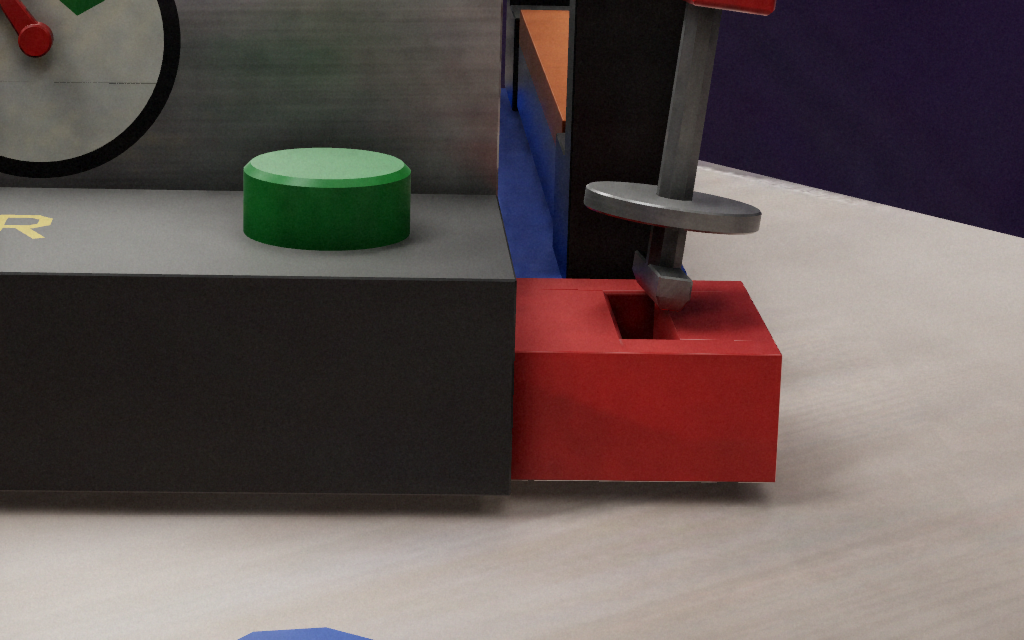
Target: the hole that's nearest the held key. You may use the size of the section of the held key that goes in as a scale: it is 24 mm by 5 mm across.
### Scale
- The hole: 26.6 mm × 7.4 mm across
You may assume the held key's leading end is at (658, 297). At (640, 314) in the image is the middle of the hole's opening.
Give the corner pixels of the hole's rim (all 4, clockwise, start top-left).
(605, 290), (656, 291), (676, 338), (622, 338)

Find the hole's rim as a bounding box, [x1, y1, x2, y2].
[605, 290, 676, 338]

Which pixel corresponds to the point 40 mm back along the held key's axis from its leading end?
(700, 27)

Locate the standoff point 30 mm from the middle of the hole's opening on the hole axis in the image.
(648, 112)

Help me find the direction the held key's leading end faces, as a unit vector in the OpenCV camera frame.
[-0.15, 0.98, 0.17]

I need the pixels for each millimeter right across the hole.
6.8

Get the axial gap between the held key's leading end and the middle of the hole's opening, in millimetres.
2.1 mm

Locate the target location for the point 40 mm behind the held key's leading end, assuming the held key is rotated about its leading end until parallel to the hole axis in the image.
(669, 27)

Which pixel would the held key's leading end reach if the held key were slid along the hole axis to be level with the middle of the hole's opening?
(657, 311)

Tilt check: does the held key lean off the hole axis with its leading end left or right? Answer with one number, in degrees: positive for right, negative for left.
-6.4

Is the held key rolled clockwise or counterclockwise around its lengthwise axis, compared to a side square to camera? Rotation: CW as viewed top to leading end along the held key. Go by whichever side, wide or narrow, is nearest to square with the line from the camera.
Counterclockwise

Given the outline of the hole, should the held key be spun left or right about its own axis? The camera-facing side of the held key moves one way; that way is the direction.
Left

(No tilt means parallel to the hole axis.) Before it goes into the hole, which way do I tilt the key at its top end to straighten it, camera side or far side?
Camera side

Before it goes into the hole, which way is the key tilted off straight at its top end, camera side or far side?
Far side

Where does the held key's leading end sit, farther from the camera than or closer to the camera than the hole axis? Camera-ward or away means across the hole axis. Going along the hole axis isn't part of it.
Farther

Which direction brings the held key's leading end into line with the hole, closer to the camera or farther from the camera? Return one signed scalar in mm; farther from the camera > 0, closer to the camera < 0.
-2.1
